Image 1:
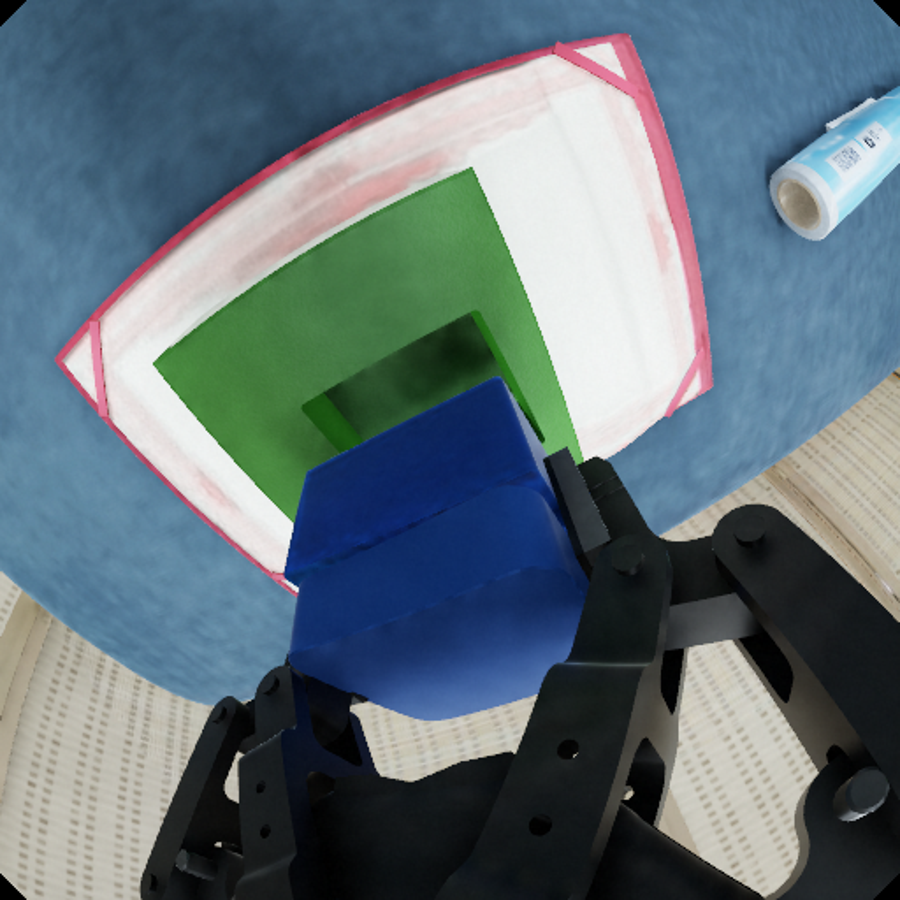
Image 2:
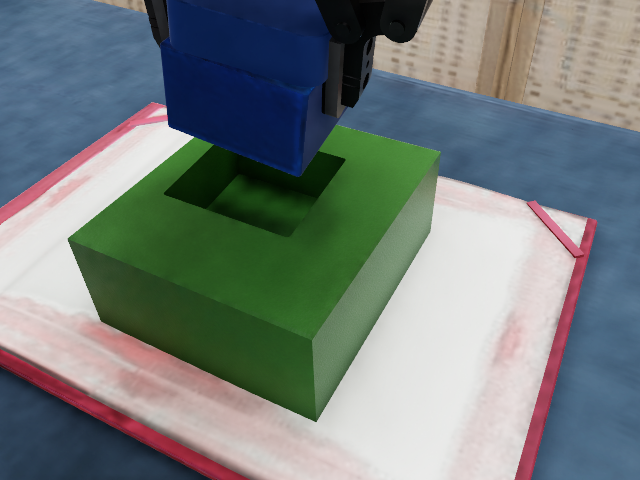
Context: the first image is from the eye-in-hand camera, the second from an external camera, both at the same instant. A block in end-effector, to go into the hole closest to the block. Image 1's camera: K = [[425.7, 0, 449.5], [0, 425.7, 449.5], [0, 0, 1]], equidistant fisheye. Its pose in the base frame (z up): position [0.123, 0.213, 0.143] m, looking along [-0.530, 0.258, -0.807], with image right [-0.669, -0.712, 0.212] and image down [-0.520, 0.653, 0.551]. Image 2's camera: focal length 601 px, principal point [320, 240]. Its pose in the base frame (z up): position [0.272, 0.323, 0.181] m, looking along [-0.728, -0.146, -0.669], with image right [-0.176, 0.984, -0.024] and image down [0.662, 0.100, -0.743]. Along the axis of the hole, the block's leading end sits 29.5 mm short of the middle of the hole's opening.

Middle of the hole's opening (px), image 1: [432, 424]
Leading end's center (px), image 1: [449, 489]
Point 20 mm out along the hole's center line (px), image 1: [444, 456]
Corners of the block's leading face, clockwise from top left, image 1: [305, 470], [510, 367], [573, 503], [406, 571]
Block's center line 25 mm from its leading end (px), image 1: [457, 553]
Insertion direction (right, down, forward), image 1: [-0.21, -0.55, 0.81]
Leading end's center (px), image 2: [262, 117]
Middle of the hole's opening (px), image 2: [257, 176]
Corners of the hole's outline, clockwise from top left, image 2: [156, 191], [233, 127], [353, 160], [287, 237]
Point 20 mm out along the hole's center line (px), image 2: [253, 139]
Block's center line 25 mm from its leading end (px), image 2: [263, 65]
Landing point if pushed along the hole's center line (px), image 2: [267, 172]
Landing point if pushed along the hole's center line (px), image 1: [431, 437]
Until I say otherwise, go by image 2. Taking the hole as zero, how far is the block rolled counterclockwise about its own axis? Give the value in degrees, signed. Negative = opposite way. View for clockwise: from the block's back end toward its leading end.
3
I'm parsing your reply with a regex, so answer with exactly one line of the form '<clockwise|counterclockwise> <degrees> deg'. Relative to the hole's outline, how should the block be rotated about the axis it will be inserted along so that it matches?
clockwise 3 deg
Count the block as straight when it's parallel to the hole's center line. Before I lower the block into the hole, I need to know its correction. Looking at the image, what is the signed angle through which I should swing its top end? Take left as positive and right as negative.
6°
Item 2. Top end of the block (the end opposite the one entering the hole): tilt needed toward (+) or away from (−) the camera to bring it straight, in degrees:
-5°
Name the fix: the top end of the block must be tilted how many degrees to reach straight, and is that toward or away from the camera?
5 degrees away from the camera
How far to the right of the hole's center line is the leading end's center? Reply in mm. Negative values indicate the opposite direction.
5.0
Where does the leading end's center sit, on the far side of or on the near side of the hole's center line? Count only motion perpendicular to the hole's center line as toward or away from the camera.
Far side
